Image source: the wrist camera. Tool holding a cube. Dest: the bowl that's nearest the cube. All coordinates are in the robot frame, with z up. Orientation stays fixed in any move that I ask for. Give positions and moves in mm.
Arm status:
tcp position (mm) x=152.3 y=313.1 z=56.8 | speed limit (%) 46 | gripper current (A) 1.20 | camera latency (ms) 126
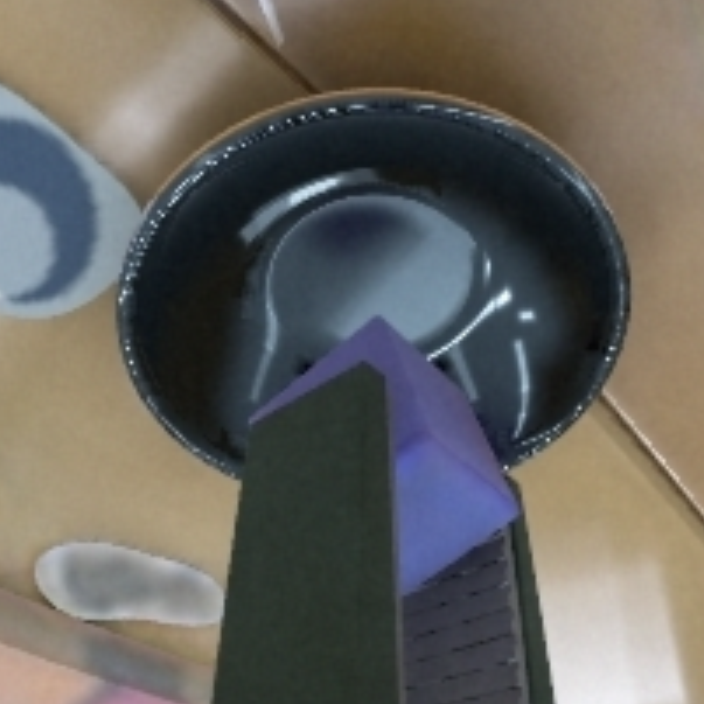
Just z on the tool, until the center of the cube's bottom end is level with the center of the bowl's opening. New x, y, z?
x=152.3 y=313.1 z=42.9
